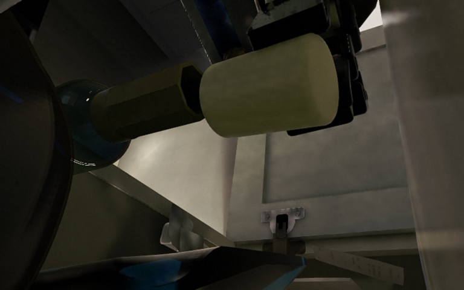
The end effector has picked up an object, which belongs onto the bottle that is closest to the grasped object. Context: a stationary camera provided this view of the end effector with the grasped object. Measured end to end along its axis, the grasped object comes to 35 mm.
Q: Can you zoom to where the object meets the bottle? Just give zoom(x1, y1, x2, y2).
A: zoom(50, 10, 310, 270)
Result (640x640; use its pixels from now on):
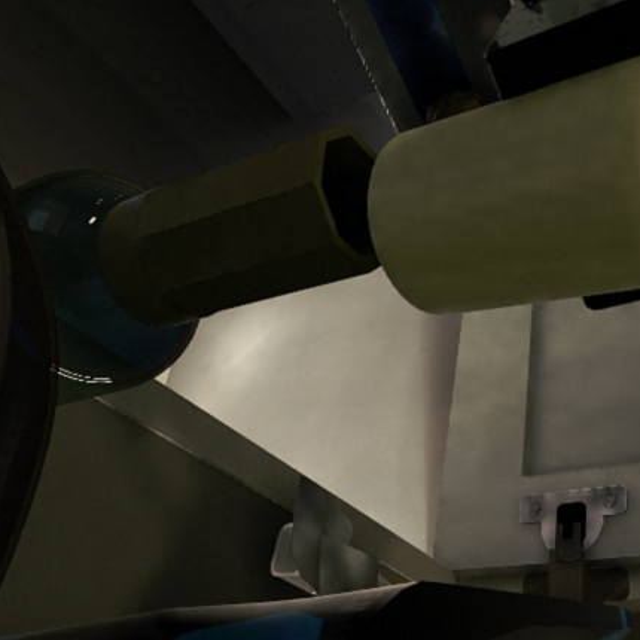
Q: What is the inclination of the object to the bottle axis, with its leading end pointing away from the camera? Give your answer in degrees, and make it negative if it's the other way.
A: 11
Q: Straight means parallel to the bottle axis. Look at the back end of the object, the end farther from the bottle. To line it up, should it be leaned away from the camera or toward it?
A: Away
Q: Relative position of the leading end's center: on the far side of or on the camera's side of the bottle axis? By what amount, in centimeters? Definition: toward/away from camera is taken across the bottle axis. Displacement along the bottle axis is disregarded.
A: far side, 0.02 cm
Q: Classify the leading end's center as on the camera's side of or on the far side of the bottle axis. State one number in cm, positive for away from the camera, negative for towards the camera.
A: 0.02
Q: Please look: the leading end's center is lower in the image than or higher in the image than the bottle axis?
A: lower
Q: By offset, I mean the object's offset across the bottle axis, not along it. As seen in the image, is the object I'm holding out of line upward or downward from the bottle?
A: downward
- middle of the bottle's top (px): (359, 197)
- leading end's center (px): (425, 225)
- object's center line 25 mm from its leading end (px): (598, 189)
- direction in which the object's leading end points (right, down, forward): [-0.81, 0.09, 0.58]
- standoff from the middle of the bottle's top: 0.82 cm
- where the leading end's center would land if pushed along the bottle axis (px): (373, 239)
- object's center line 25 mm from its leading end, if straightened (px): (608, 174)
